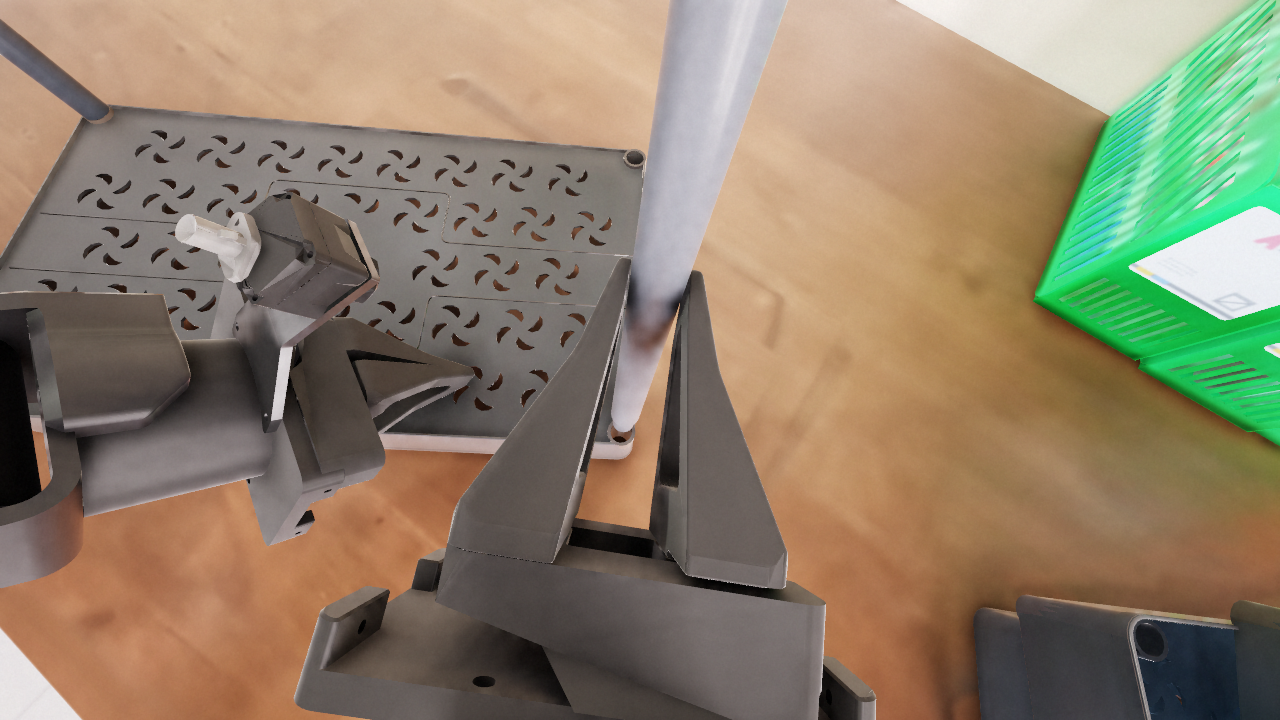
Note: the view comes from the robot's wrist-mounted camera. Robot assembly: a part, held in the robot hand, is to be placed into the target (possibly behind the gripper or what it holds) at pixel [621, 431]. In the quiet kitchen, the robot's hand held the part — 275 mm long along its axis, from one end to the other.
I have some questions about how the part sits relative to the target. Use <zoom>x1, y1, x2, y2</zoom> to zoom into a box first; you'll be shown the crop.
<zoom>570, 380, 670, 480</zoom>
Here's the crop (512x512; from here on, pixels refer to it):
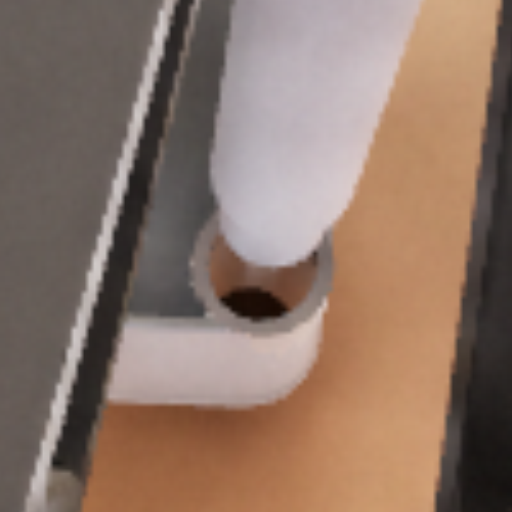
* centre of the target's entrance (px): (263, 264)
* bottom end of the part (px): (272, 213)
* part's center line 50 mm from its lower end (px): (307, 73)
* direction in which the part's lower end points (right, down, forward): [-0.10, 0.40, 0.91]
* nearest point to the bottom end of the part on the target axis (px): (264, 260)
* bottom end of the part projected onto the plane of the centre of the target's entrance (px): (271, 218)
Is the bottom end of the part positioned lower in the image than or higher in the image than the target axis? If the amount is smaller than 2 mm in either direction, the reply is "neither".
higher
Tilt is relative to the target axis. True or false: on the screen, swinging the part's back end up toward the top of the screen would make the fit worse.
True
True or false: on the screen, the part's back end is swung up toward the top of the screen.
True
